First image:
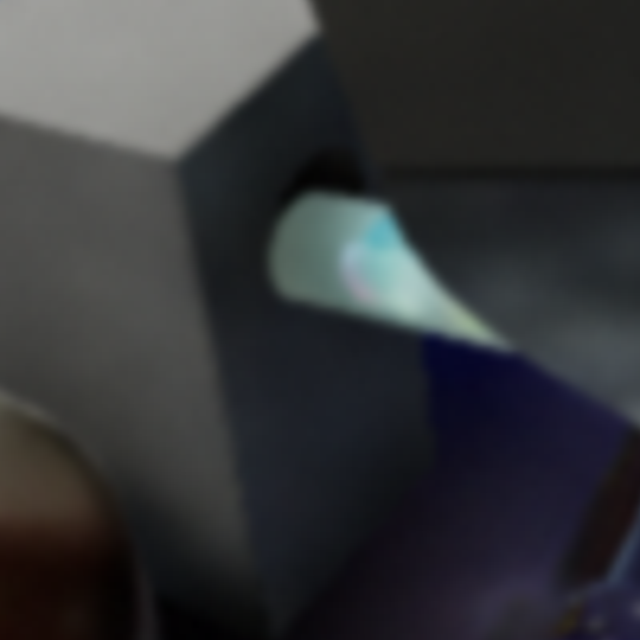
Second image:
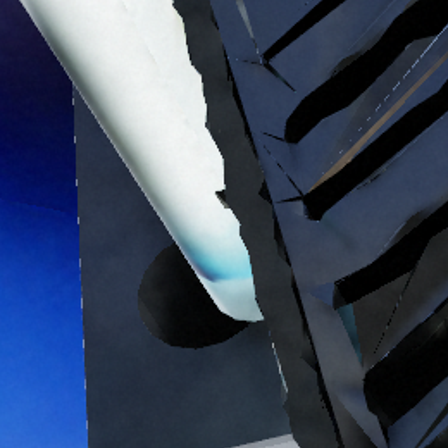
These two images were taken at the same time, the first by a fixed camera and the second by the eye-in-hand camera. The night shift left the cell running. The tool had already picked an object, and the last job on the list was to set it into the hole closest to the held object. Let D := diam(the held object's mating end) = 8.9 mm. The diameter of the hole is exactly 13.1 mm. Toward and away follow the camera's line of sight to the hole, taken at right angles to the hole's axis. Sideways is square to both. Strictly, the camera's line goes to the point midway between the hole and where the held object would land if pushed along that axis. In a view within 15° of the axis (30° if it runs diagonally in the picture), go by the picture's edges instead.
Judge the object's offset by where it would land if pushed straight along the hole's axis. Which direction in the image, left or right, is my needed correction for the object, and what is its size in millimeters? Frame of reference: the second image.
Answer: Left, 4.8 mm

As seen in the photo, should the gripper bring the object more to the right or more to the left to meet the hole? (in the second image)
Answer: It should bring it more to the left.

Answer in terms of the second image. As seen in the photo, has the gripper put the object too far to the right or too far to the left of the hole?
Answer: It has put it too far to the right.

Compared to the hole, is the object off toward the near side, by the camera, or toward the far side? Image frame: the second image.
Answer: Toward the near side, 3.9 mm.

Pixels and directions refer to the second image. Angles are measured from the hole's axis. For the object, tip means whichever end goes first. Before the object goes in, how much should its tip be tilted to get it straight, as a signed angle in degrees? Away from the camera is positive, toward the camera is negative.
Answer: -5°

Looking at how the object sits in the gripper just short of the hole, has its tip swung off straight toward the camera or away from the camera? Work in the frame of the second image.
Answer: Its tip has swung 5° away from the camera.

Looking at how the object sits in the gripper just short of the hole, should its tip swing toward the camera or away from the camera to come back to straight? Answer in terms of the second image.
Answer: Its tip should swing 5° toward the camera.
